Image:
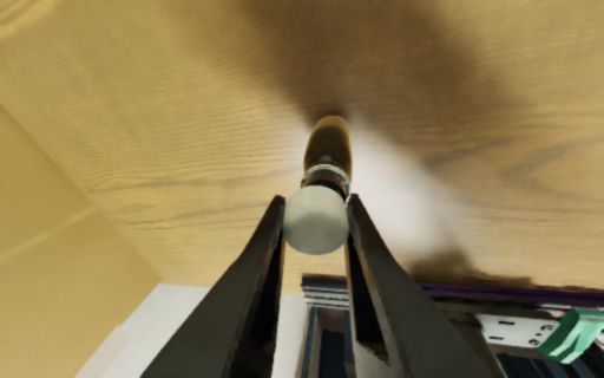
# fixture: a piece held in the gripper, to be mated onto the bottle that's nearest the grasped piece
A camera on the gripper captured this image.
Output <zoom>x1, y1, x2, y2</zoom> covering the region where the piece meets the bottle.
<zoom>250, 150, 370, 270</zoom>
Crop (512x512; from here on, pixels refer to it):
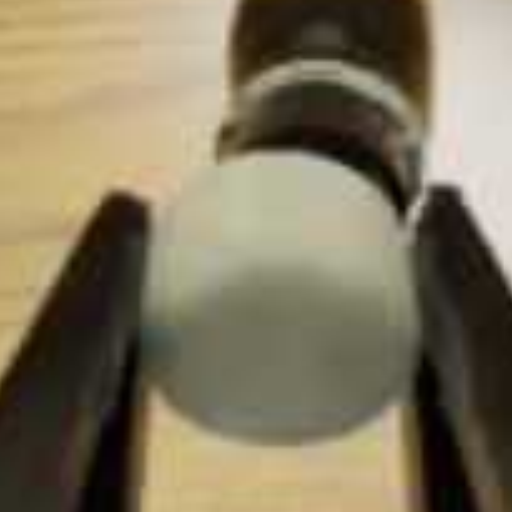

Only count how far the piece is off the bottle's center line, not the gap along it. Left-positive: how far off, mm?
2.7 mm

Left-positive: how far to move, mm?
-2.7 mm

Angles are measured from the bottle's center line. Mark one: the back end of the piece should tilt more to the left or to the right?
left

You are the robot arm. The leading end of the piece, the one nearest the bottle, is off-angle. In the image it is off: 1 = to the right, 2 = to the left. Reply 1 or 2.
2

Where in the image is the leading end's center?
[276, 258]

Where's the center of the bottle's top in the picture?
[308, 214]

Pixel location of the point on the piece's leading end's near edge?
[296, 150]

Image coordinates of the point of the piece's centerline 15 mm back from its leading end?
[278, 353]

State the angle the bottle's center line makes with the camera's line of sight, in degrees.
35°

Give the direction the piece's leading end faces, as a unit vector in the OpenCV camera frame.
[0.05, -0.54, 0.84]

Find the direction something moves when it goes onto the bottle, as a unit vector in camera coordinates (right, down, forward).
[0.20, -0.52, 0.83]

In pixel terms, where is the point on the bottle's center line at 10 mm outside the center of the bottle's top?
[299, 264]

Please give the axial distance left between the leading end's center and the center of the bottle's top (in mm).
8.6 mm

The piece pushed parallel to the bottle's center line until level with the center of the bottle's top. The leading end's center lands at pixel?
[285, 215]

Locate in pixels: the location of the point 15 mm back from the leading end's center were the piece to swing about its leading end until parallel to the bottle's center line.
[256, 350]
